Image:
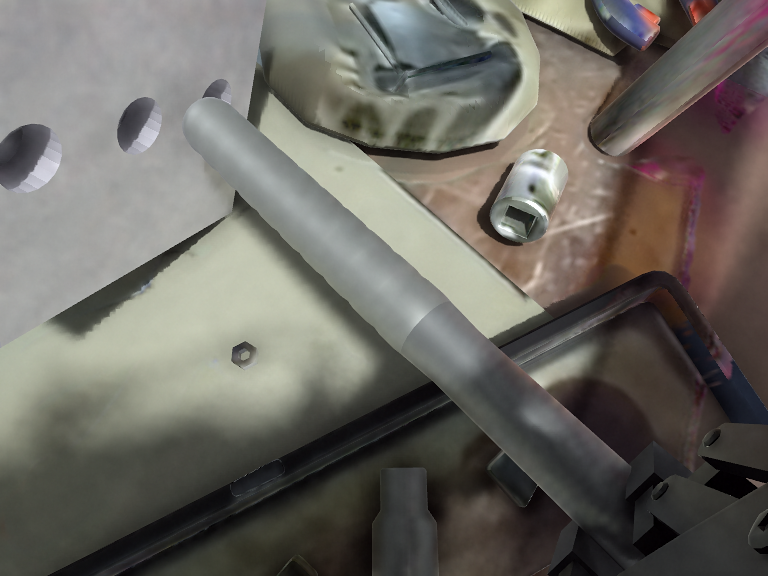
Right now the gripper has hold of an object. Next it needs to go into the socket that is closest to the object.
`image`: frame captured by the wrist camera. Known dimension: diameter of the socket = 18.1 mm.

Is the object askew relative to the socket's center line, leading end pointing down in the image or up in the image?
Up
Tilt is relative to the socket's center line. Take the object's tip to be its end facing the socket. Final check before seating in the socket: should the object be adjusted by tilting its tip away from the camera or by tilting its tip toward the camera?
It should be adjusted by tilting its tip 18° toward the camera.
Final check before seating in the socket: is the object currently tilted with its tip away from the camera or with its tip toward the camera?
It is tilted with its tip 18° away from the camera.
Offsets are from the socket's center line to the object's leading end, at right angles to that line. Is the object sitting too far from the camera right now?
Yes
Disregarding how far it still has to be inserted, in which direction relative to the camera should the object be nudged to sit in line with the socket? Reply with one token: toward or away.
toward
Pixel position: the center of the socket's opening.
(140, 126)
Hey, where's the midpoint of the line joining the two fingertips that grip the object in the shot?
(643, 516)
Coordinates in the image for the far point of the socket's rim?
(158, 134)
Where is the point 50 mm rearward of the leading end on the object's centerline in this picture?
(303, 212)
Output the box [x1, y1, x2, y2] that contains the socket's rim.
[117, 97, 161, 154]
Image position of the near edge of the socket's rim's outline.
(120, 117)
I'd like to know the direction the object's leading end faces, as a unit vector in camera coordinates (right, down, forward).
[-0.67, -0.63, 0.39]
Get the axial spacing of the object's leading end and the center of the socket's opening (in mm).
15.6 mm
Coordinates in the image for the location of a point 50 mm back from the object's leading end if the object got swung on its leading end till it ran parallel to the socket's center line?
(346, 190)
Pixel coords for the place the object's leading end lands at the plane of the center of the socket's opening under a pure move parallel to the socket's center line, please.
(162, 98)
